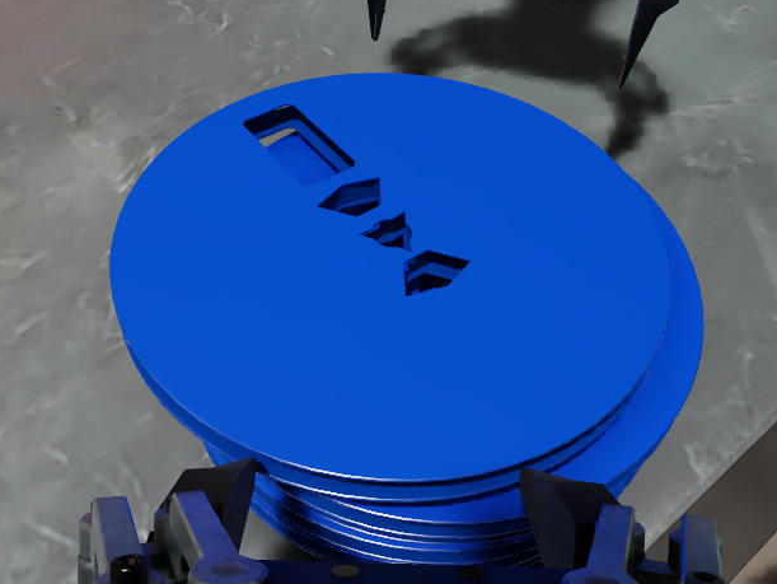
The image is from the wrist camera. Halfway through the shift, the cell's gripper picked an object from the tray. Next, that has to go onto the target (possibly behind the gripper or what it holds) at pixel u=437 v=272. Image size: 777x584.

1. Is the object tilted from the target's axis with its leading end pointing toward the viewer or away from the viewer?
toward
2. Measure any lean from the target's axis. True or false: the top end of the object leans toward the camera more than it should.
False
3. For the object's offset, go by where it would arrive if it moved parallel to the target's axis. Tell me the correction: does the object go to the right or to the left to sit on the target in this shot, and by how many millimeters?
To the right, 16.3 millimeters
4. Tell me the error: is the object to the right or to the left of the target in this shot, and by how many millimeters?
To the left, 16.3 millimeters
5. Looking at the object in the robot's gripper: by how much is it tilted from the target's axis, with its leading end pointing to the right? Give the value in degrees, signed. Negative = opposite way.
-1.0
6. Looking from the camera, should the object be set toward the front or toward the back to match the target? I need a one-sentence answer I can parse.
It should be set toward the back.
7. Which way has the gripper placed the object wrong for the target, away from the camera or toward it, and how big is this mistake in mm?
Toward the camera, 1.9 mm.
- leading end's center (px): (390, 257)
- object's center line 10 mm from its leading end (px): (391, 236)
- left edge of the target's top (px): (180, 254)
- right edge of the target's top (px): (702, 292)
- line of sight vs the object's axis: 43.5°
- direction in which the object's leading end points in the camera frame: [-0.03, 0.67, 0.74]
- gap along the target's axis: 8.7 mm
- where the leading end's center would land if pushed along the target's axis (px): (389, 273)
